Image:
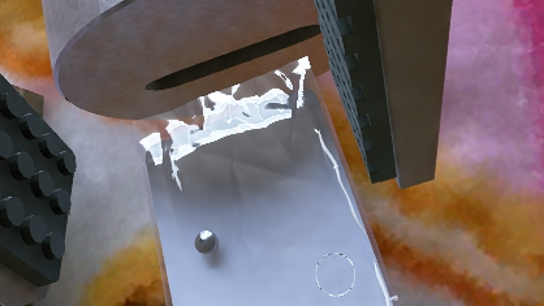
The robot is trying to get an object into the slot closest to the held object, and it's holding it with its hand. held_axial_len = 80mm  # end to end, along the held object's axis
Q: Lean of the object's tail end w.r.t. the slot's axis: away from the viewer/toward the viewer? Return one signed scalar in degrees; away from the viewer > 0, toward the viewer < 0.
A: -6
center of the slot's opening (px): (235, 58)
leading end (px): (219, 89)
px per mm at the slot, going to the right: 4.9
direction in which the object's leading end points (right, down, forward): [-0.30, -0.86, 0.42]
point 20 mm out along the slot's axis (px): (261, 150)
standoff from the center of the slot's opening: 5.4 mm
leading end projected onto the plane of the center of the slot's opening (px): (212, 65)
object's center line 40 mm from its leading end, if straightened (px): (275, 295)
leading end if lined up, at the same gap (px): (241, 82)
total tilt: 6°
